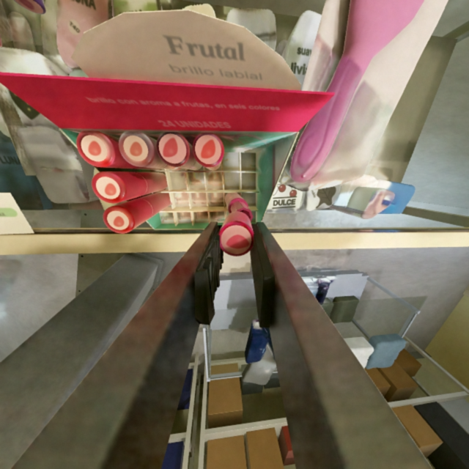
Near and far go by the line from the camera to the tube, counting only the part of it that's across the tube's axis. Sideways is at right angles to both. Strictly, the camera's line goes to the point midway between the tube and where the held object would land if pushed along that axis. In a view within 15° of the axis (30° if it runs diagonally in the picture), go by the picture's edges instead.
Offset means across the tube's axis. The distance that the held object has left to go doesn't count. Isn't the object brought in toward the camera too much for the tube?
No
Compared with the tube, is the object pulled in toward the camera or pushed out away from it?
Pushed out
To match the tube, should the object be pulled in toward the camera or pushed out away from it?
Pulled in
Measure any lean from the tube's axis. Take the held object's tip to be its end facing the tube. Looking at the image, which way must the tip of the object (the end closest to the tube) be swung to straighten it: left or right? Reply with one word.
left
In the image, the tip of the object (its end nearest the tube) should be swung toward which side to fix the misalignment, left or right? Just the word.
left
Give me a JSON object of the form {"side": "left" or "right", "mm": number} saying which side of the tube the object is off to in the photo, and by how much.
{"side": "left", "mm": 5.7}
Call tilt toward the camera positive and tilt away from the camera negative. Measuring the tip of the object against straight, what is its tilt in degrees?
-7.3°
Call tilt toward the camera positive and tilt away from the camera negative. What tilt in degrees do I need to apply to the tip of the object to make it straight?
+7.3°
